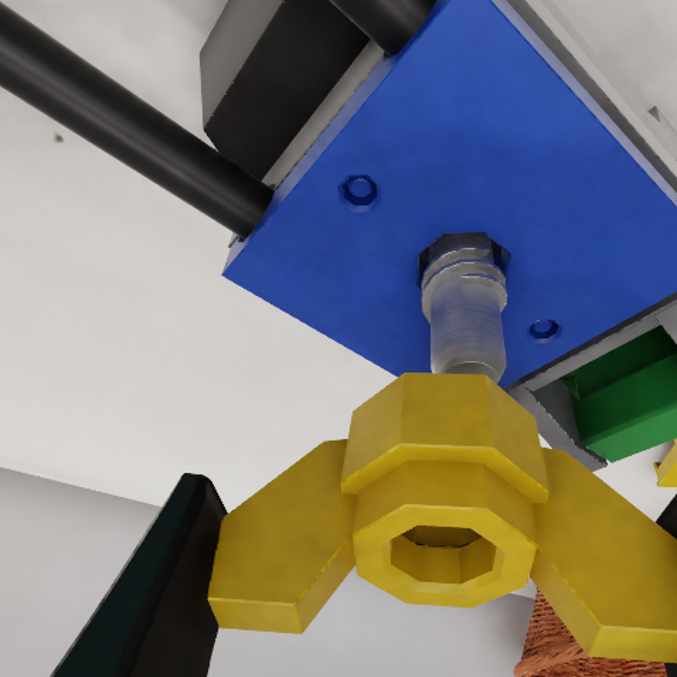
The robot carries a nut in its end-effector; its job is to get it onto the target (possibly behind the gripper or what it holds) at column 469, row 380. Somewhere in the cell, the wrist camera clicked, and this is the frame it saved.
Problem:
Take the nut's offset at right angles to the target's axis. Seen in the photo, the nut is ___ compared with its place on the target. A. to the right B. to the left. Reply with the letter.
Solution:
B

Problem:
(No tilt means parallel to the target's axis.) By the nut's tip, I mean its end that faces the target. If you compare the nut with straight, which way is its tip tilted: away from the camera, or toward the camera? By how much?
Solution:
Away from the camera, 11.7 degrees

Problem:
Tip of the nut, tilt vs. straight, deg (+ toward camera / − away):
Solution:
-11.7°
